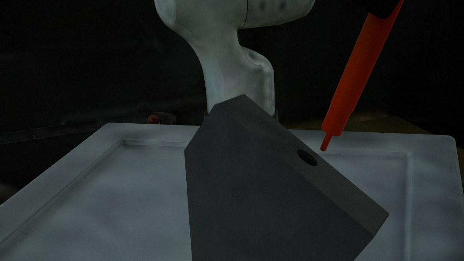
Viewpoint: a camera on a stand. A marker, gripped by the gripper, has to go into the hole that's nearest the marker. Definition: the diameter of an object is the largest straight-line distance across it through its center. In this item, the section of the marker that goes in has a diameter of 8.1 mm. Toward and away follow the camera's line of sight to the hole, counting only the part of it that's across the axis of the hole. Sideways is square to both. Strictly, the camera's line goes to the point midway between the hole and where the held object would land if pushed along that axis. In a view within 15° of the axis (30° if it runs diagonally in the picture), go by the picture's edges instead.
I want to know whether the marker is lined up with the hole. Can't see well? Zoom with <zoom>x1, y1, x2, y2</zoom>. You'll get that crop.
<zoom>290, 70, 400, 180</zoom>
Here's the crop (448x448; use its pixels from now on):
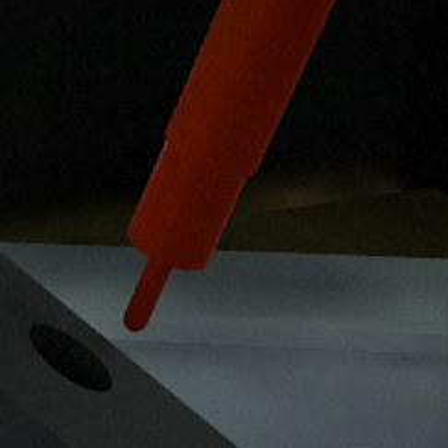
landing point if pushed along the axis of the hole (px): (117, 347)
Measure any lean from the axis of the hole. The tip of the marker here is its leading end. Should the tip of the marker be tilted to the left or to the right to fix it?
The tip should be tilted to the left.
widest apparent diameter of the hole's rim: 101 px
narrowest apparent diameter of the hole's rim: 37 px
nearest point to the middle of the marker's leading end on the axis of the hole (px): (83, 340)
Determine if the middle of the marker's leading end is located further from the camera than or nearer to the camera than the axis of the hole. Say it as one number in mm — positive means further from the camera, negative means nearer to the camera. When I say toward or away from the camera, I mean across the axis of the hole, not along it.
10
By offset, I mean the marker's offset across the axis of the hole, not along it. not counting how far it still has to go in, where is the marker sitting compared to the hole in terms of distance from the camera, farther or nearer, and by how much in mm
farther, 10 mm
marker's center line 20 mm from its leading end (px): (209, 151)
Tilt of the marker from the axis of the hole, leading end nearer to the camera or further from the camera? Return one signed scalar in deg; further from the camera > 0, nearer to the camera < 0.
6.3
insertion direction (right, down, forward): [-0.52, 0.75, 0.40]
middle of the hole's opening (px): (70, 357)
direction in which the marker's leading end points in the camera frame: [-0.30, 0.83, 0.46]
